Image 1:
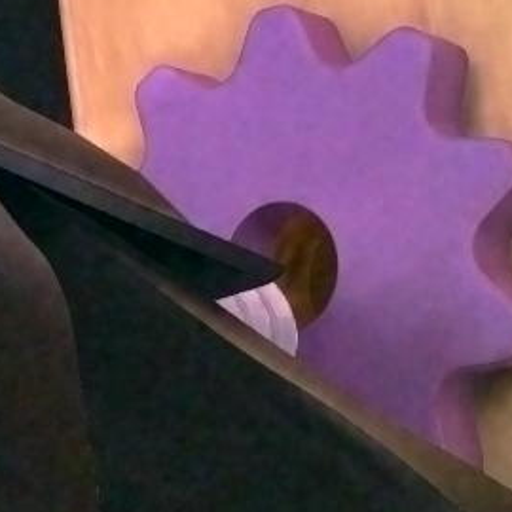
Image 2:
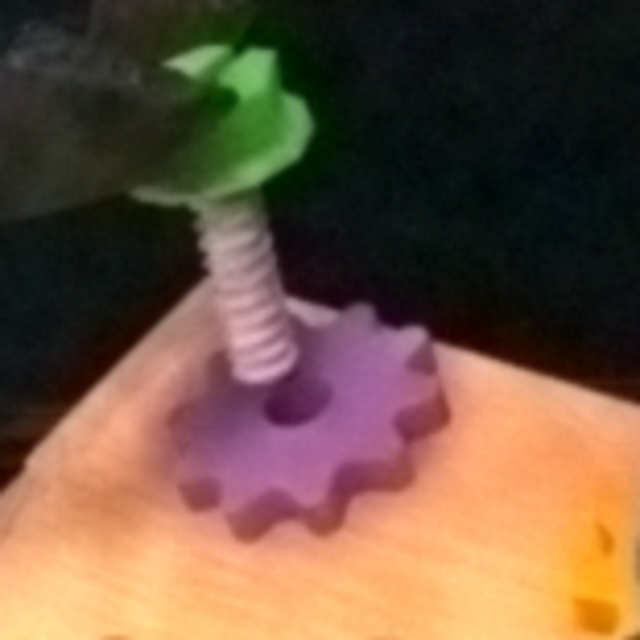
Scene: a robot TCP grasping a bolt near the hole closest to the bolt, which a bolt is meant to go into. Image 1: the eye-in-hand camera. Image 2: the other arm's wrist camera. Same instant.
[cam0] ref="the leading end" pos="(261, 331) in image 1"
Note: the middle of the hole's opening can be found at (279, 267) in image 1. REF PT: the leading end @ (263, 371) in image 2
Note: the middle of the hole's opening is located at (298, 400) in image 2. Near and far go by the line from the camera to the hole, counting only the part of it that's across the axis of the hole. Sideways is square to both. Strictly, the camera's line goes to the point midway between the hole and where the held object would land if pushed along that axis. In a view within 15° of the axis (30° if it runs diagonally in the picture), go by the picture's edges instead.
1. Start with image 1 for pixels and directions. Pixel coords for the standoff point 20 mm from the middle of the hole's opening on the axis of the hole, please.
(166, 256)
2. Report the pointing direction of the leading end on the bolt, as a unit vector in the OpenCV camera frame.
[0.69, 0.08, 0.72]
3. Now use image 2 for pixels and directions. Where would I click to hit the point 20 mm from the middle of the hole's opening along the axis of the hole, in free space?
(265, 317)
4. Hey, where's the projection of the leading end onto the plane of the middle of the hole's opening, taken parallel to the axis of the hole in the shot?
(272, 391)
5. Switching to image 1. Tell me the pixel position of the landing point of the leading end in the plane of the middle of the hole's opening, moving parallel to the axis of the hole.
(288, 332)
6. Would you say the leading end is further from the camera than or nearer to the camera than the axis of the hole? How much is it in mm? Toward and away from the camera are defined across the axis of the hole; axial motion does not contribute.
Nearer, 2 mm
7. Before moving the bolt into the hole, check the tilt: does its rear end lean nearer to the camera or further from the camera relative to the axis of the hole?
Further
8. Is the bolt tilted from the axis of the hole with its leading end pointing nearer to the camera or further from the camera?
Nearer
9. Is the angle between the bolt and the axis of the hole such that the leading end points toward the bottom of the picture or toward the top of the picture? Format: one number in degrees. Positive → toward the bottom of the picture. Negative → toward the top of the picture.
+1
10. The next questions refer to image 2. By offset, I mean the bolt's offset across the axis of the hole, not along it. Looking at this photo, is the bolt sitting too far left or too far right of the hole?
It's sitting too far left.
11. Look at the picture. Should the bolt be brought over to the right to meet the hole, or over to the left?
right
